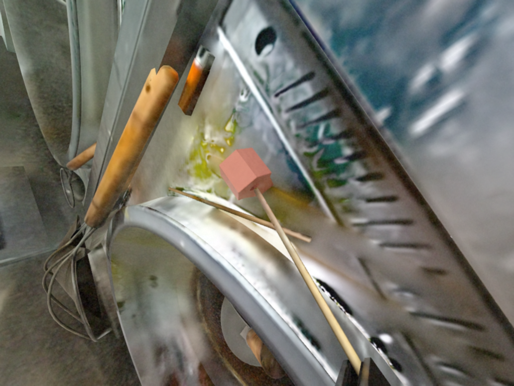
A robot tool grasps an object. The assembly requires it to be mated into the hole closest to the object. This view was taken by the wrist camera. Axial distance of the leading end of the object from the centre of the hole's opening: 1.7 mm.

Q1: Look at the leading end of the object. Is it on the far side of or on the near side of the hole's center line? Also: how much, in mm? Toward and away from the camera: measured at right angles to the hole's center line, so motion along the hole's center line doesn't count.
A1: Unclear from this view: probably between 6.0 mm to the near side and 8.0 mm to the far side. I'd look again from closer, or from another side.

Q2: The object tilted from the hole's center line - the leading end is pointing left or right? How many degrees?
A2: Right, 6°

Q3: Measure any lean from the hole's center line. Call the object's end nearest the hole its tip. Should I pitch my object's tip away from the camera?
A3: No.

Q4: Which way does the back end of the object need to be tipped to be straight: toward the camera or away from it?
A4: The back end needs to be tipped away from the camera.

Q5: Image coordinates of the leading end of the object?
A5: [255, 188]

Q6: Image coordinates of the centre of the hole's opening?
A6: [254, 187]

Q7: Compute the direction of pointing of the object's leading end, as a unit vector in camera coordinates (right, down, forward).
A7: [-0.45, -0.79, 0.41]

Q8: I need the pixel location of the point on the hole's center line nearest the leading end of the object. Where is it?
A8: [255, 188]

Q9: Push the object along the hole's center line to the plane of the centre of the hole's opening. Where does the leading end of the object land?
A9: [254, 187]

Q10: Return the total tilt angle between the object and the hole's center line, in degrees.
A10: 12°
